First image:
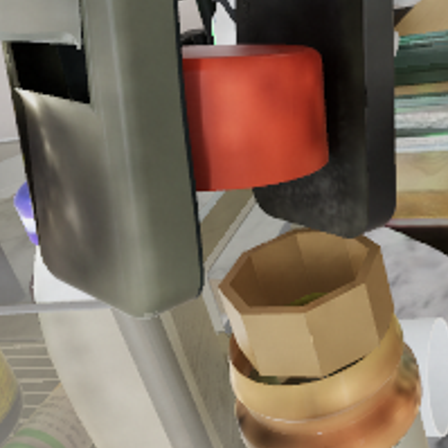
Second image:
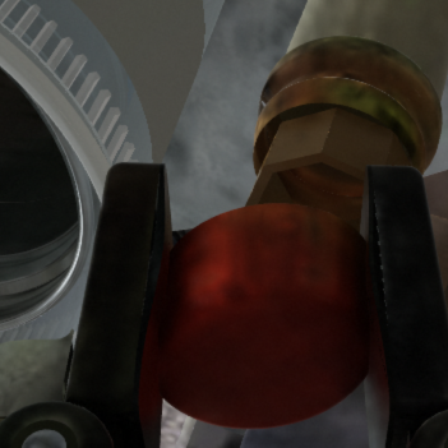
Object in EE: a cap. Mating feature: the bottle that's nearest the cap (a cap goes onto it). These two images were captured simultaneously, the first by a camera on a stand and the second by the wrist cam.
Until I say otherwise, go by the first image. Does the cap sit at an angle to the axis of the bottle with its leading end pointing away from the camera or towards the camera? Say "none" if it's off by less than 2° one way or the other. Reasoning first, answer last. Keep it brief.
If it were straight, the cap would be seen about 70° from end-on
It's seen about 78° from end-on
Its back end leans 78 - 70 = 8° away from the camera, so its leading end points towards the camera
Final answer: towards
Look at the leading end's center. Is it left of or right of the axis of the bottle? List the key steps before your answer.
Leading end at [226, 164], bottle at [299, 266]
Gap along the axis ≈ 15.8 mm
Pushed straight on, it lands at [262, 276]
Its miss has a component of 38.3 px left
Scale that way ≈ 7.94 px/mm
Offset = 38.3 / 7.94 = 4.8 mm
Final answer: left
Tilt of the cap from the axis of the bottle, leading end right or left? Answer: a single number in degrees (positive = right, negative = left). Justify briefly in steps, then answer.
Leading end at [226, 164]
10 mm back along its center line: [220, 78]
If it were straight, that would be at [200, 83]
The difference has a component of 20.5 px right
At about 9.02 px/mm, that's 20.5 / 9.02 = 2.3 mm
Its back end leans asin(2.3 / 10) = 13° that way, so its leading end points left
Final answer: -13
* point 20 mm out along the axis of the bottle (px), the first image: [256, 121]
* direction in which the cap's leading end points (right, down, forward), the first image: [0.02, 0.96, 0.27]
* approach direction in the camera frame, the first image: [0.21, 0.87, 0.44]
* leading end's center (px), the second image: [265, 278]
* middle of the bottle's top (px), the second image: [323, 217]
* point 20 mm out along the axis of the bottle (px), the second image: [287, 327]
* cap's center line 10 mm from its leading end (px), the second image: [267, 342]
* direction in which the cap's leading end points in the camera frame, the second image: [-0.01, -0.64, 0.77]
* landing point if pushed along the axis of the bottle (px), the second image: [296, 195]
